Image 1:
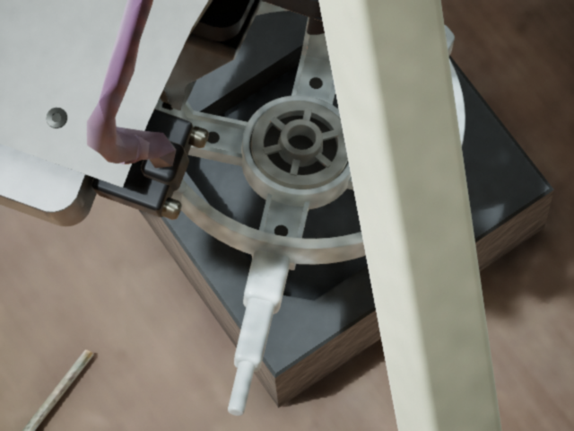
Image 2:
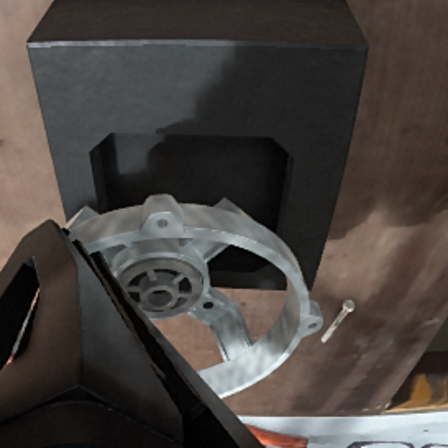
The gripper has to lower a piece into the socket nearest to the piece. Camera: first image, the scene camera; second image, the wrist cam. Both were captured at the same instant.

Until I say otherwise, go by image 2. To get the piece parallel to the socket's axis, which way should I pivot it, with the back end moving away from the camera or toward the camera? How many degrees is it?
7° away
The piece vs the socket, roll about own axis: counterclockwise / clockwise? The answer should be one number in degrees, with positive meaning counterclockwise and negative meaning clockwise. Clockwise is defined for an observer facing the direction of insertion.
-1
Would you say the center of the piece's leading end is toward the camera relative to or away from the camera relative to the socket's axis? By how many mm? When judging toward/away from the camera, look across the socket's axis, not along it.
4 mm away
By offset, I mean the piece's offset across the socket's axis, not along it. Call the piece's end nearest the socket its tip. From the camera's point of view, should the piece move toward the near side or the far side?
Toward the near side.
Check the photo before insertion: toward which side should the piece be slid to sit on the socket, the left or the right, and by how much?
The right, 9 mm
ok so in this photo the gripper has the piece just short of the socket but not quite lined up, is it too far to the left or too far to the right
too far to the left
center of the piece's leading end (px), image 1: (298, 160)
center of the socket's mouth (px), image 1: (319, 162)
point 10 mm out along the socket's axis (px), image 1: (319, 151)
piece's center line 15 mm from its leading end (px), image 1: (302, 133)
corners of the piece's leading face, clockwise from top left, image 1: (156, 130), (326, 42), (440, 190), (268, 285)
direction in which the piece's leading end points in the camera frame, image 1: [-0.07, 0.48, 0.87]
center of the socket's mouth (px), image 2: (190, 210)
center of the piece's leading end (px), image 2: (157, 269)
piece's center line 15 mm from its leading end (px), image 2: (159, 303)
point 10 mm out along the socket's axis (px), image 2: (188, 231)
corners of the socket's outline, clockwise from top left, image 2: (85, 132), (297, 137), (274, 273), (107, 263)
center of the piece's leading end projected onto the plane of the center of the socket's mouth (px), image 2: (165, 215)
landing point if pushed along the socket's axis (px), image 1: (300, 188)
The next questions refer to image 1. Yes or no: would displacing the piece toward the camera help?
No
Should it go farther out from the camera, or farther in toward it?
Farther out from the camera, 8 mm.
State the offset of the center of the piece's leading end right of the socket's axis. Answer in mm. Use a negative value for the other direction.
-6
